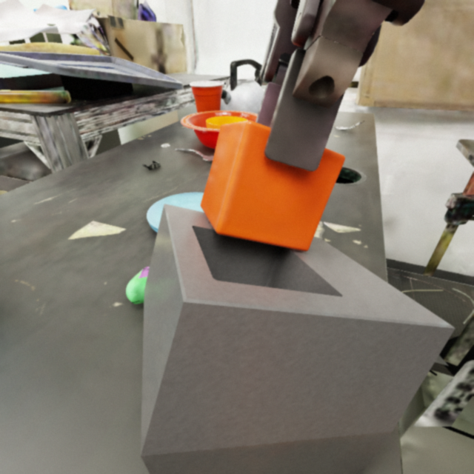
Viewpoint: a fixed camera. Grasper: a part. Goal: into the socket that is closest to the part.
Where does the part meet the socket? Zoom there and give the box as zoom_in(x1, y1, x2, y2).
zoom_in(160, 120, 400, 360)
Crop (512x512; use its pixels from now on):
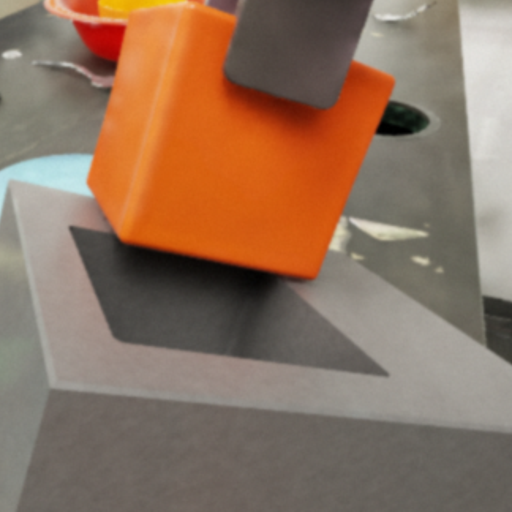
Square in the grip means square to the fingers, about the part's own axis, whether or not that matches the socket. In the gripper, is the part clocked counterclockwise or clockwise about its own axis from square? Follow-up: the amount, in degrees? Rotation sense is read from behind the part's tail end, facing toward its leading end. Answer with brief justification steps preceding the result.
Across its leading end, its midline runs from (98, 210) to (271, 247)
Square in the fingers, that would run from (96, 204) to (277, 253)
So it's rolled about 12° counterclockwise
Final answer: 12° counterclockwise
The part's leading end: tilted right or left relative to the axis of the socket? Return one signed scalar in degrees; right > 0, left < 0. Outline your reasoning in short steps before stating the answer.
Leading end at (189, 229)
30 mm back along its center line: (228, 106)
If it were straight, that would be at (229, 106)
The difference has a component of 0.9 px left
At about 4.42 px/mm, that's 0.9 / 4.42 = 0.2 mm
Its tail end leans asin(0.2 / 30) = 0° that way
Final answer: 0
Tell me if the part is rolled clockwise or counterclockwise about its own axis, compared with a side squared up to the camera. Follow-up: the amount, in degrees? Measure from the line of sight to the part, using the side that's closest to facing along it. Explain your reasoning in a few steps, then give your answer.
Across its leading end, its midline runs from (98, 210) to (271, 247)
Square to the camera, that would run from (98, 201) to (281, 258)
So it's rolled about 23° counterclockwise
Final answer: 23° counterclockwise
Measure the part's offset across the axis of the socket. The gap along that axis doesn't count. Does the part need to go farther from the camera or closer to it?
Closer to the camera, by 37.5 mm.
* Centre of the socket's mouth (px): (210, 292)
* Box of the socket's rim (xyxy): [65, 224, 394, 378]
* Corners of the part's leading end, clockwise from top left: (82, 184), (236, 219), (317, 284), (119, 244)
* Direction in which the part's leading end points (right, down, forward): [-0.28, 0.92, 0.27]
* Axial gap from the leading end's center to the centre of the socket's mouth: 0.7 mm
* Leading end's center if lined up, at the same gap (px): (211, 288)
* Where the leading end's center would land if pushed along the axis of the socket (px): (188, 232)
